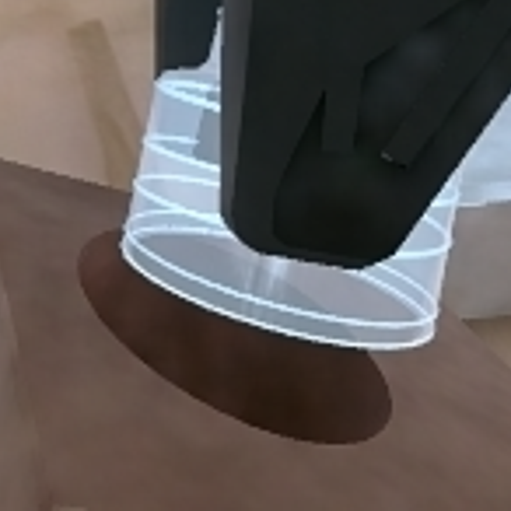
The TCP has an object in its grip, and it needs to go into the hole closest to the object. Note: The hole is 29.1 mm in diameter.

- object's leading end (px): (271, 281)
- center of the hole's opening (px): (231, 319)
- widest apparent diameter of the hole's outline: 351 px
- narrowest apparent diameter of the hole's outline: 146 px
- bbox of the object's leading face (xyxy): [121, 230, 434, 351]
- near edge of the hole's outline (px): (194, 398)
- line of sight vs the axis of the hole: 66°
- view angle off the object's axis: 76°
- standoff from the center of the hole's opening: 4 mm
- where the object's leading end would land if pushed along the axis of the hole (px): (255, 319)
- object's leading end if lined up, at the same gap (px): (248, 280)
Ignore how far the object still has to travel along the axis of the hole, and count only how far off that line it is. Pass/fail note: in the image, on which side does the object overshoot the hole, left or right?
Right
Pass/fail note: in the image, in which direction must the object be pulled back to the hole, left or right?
Left
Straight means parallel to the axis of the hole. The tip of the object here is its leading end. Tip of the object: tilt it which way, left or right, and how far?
12° to the left
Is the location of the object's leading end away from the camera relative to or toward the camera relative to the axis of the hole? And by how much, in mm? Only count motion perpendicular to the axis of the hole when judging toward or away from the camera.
away, 2 mm
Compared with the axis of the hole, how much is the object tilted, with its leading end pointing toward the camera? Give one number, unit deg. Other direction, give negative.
7
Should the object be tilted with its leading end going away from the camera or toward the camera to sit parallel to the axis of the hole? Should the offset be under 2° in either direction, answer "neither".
away
